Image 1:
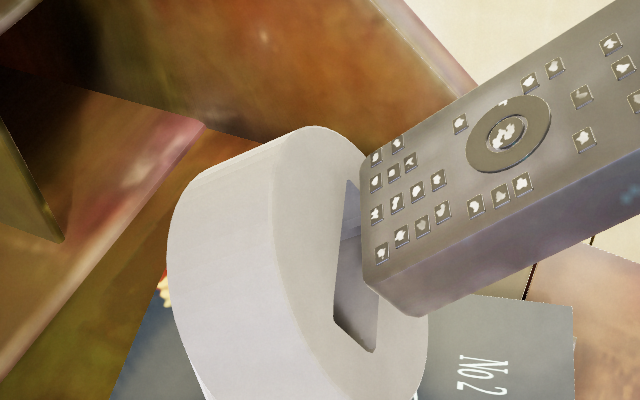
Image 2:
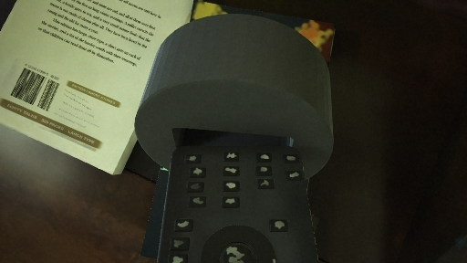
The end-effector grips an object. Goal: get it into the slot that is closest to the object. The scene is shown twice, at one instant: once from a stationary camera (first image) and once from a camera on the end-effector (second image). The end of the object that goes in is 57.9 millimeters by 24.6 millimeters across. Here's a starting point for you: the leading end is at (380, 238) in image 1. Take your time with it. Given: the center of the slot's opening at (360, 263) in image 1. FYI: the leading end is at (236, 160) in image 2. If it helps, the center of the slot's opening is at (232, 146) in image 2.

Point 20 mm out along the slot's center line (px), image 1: (413, 246)
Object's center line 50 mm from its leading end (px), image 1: (515, 163)
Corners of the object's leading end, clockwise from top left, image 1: (357, 164), (396, 200), (407, 321), (360, 286)
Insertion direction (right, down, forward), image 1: [-0.82, 0.31, 0.48]
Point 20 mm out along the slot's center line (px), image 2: (227, 182)
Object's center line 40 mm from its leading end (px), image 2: (237, 238)
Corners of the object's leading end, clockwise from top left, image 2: (176, 144), (295, 144), (289, 174), (181, 174)
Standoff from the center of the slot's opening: 10.7 mm
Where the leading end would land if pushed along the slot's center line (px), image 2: (238, 141)
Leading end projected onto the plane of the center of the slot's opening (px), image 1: (353, 247)
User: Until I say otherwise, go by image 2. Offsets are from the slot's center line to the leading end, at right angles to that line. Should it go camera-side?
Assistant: No.
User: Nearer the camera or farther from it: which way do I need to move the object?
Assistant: Farther from it.
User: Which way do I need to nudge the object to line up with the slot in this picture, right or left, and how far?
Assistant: Left, 2.7 mm
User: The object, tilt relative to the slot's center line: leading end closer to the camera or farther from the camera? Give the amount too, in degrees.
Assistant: Farther, 8°
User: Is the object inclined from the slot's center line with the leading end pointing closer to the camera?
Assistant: No
